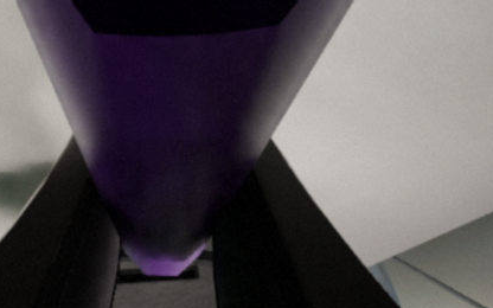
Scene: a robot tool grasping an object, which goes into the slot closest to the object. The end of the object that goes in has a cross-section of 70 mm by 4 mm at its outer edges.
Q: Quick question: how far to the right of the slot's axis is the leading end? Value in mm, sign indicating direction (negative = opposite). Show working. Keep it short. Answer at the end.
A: Leading end at (159, 277), slot at (127, 276)
Gap along the axis ≈ 3.0 mm
Pushed straight in, it lands at (159, 278)
Its miss has a component of 31.7 px to the right
Scale that way ≈ 1.94 px/mm
Offset = 31.7 / 1.94 = 16.3 mm
Final answer: 16.3
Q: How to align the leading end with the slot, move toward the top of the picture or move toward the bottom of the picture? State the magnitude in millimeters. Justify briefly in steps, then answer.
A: Leading end at (159, 277), slot at (127, 276)
Gap along the axis ≈ 3.0 mm
Pushed straight in, it lands at (159, 278)
Its miss has a component of 2.5 px toward the bottom of the picture
Scale that way ≈ 1.91 px/mm
Offset = 2.5 / 1.91 = 1.3 mm
Final answer: Up, 1.3 mm
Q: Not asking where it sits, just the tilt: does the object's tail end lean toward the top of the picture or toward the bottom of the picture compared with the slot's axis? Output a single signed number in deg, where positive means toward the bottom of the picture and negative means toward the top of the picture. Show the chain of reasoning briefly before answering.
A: Leading end at (159, 277)
50 mm back along its center line: (160, 263)
If it were straight, that would be at (162, 253)
The difference has a component of 10.0 px toward the bottom of the picture
At about 2.45 px/mm, that's 10.0 / 2.45 = 4.1 mm
Its tail end leans asin(4.1 / 50) = 5° that way, so its leading end points toward the top of the picture
Final answer: 5
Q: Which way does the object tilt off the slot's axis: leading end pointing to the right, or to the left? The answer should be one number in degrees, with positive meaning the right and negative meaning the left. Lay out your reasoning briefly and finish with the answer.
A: Leading end at (159, 277)
50 mm back along its center line: (160, 263)
If it were straight, that would be at (162, 253)
The difference has a component of 2.1 px to the left
At about 2.52 px/mm, that's 2.1 / 2.52 = 0.8 mm
Its tail end leans asin(0.8 / 50) = 1° that way, so its leading end points to the right
Final answer: 1
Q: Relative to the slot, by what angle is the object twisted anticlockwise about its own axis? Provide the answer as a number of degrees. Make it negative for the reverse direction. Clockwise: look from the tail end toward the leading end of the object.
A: -6
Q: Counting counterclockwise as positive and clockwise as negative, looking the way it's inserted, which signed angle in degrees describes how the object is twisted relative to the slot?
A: -6°
